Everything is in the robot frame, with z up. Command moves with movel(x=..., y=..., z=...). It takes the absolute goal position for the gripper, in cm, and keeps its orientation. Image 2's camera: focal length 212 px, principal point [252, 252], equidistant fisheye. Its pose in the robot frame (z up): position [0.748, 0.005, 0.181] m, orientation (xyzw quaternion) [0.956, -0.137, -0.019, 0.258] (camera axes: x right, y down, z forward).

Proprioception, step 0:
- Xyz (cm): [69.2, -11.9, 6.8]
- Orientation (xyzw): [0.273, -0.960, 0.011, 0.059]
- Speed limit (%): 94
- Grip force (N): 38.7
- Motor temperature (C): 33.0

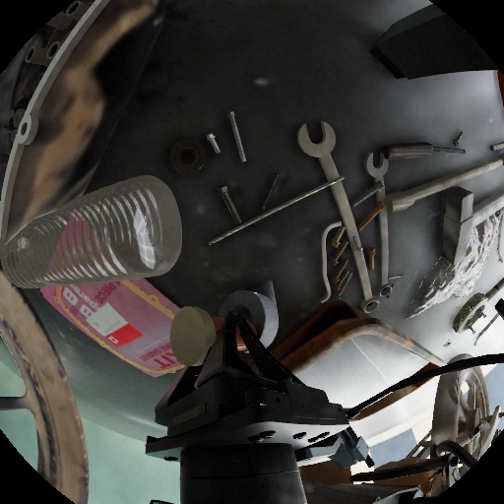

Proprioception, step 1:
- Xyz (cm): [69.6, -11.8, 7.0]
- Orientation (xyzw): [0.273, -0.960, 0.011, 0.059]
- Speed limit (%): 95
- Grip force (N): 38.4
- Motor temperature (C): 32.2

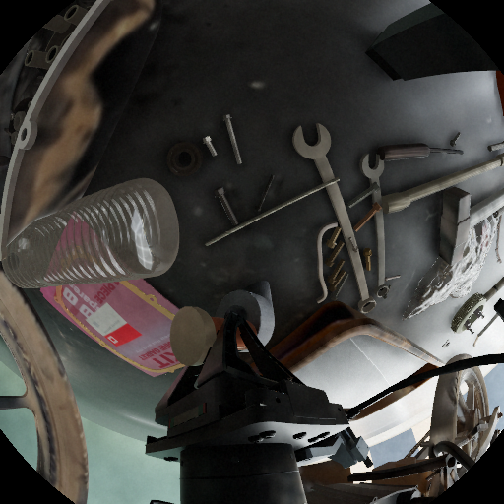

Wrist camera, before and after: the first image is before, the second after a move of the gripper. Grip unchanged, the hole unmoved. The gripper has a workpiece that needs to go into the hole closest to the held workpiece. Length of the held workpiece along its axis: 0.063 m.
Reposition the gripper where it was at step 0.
movel(x=69.2, y=-11.9, z=6.8)
